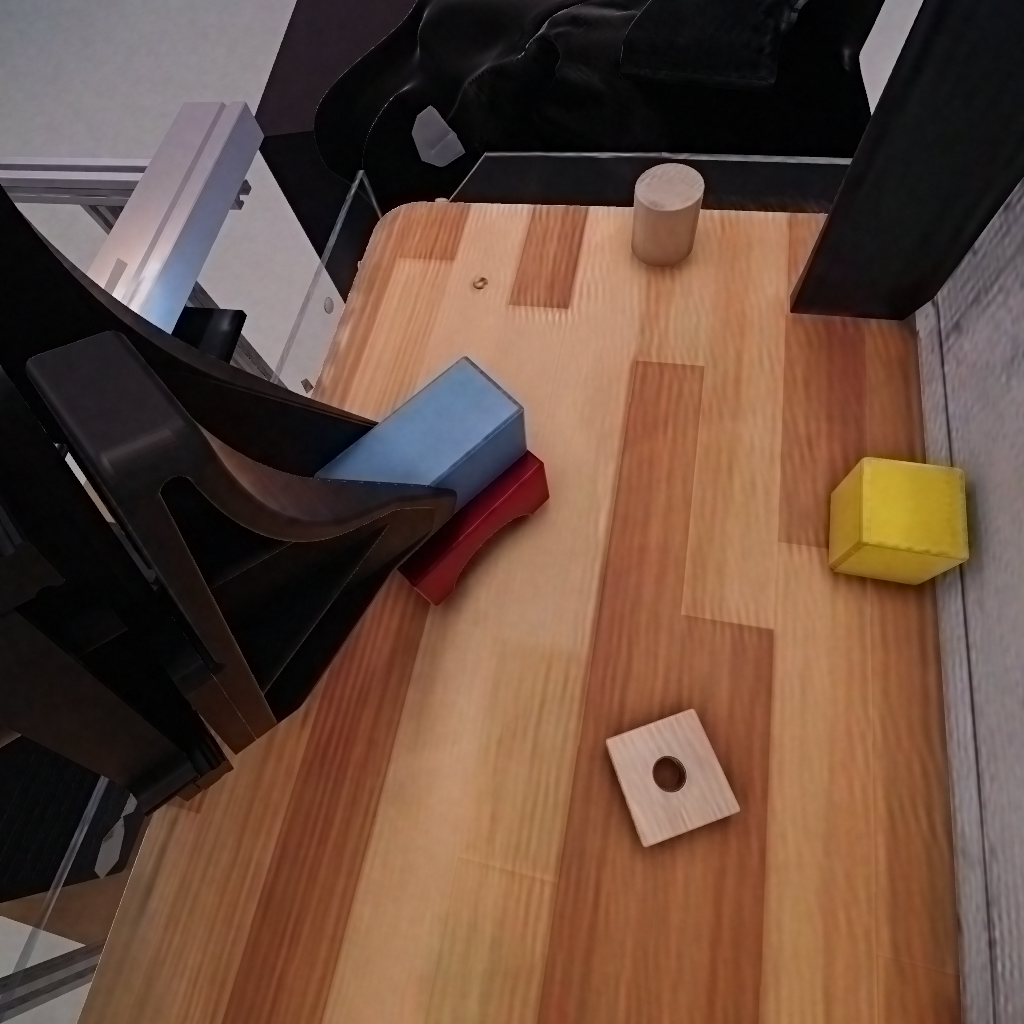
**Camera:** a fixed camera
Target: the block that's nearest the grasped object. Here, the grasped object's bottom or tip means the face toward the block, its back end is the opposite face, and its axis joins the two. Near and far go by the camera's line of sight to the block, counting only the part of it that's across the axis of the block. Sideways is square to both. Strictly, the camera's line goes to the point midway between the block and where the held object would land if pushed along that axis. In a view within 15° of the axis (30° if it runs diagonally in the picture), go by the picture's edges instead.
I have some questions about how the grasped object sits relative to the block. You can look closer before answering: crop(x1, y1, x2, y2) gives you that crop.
crop(220, 340, 560, 680)
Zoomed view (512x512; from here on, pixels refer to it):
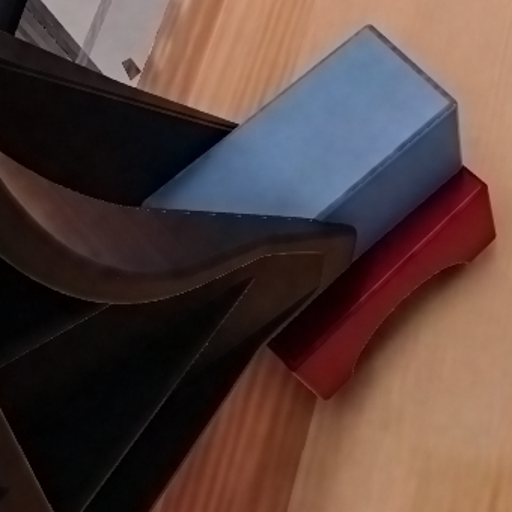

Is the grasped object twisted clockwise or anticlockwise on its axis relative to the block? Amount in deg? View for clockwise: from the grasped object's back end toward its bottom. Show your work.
Across its bottom, its midline runs from [222, 299] to [424, 129]
Matched to the block, that would run from [224, 302] to [422, 126]
So it's rolled about 2° clockwise
Answer: clockwise, 2°

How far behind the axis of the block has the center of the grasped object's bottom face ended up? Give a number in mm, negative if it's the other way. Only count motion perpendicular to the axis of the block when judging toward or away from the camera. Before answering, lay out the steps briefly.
Bottom at [326, 211], block at [349, 234]
Gap along the axis ≈ 1.8 mm
Pushed straight on, it lands at [328, 215]
Its miss has a component of 26.8 px away from the viewer
Scale that way ≈ 3.9 px/mm
Offset = 26.8 / 3.9 = 6.9 mm
Answer: 6.9

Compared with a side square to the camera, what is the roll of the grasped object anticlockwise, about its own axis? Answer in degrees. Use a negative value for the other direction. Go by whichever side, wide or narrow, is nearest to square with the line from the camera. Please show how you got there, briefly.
Across its bottom, its midline runs from [222, 299] to [424, 129]
Square to the camera, that would run from [203, 267] to [446, 157]
So it's rolled about 18° anticlockwise
Answer: 18

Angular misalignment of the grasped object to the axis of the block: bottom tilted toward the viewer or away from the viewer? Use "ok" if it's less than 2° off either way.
away

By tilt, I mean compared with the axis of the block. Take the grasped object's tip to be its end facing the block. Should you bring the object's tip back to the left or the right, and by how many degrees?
The right, 3°
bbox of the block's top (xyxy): [208, 109, 490, 373]
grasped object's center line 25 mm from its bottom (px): [302, 159]
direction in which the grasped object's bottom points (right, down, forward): [0.07, 0.36, 0.93]
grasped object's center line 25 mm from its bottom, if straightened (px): [294, 157]
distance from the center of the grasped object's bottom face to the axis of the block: 7.1 mm
